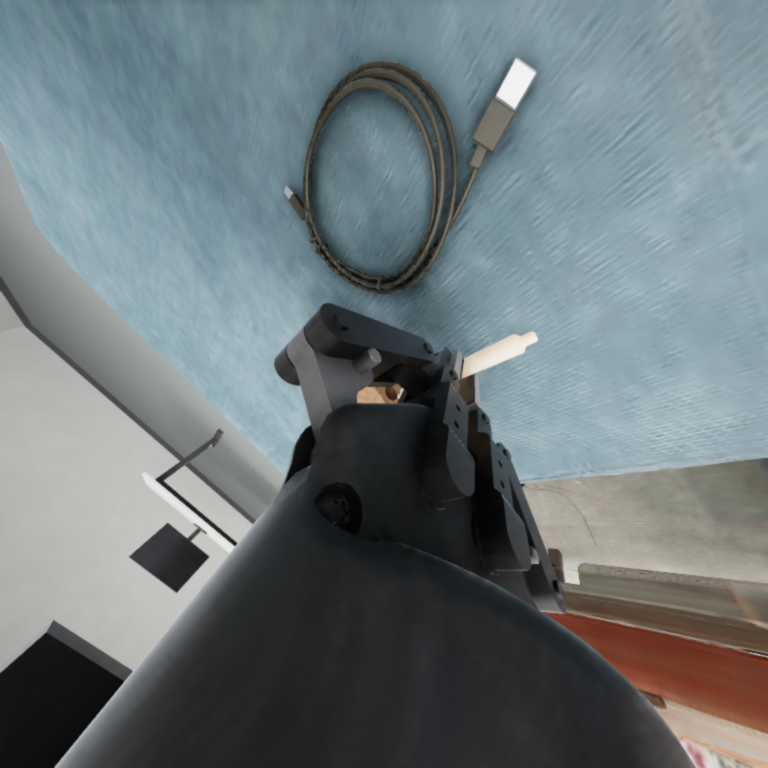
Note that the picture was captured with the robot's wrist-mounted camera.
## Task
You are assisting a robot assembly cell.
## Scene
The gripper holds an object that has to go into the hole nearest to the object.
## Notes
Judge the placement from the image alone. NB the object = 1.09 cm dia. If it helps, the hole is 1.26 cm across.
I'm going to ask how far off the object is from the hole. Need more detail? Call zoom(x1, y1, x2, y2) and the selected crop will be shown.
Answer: zoom(340, 350, 440, 450)
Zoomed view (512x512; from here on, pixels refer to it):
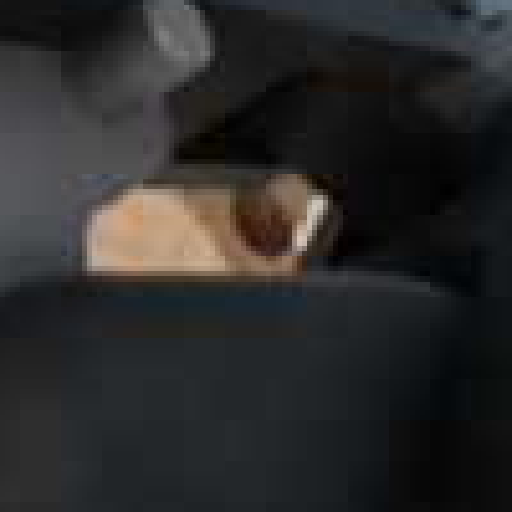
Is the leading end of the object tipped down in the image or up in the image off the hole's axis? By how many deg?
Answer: Up, 2 degrees
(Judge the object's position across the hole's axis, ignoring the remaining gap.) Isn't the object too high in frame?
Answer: No
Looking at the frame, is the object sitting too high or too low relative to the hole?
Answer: Too low
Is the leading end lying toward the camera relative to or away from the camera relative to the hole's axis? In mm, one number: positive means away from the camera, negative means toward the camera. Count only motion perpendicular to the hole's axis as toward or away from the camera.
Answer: 3
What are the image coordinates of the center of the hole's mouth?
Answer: [262, 221]
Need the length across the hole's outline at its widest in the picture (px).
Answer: 82 px
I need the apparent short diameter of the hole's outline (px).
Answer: 53 px
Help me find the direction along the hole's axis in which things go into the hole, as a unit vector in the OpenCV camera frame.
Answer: [-0.65, 0.40, 0.65]
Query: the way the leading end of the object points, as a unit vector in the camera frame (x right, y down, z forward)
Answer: [-0.63, 0.35, 0.69]
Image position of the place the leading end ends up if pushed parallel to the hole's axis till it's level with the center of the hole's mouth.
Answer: [290, 248]
